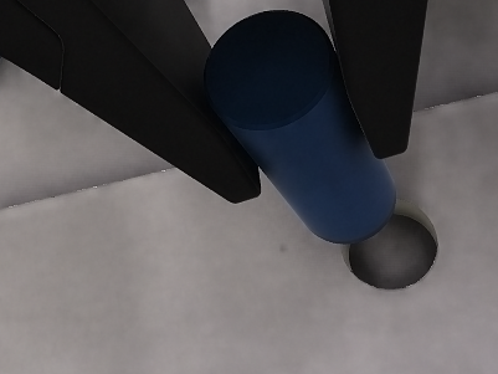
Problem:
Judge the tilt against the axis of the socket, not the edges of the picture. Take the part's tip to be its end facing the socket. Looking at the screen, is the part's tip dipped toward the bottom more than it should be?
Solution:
Yes
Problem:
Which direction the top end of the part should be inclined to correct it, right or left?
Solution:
It should be inclined to the right.
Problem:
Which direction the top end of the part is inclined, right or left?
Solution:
It is inclined to the left.
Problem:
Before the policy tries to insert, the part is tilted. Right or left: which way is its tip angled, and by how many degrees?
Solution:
Right, 4 degrees
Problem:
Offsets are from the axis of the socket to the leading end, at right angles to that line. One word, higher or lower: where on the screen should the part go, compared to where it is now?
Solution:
lower
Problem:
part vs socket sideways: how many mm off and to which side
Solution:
5 mm, left
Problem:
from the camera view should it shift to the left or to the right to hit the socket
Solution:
to the right
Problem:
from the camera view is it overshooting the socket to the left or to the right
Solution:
to the left
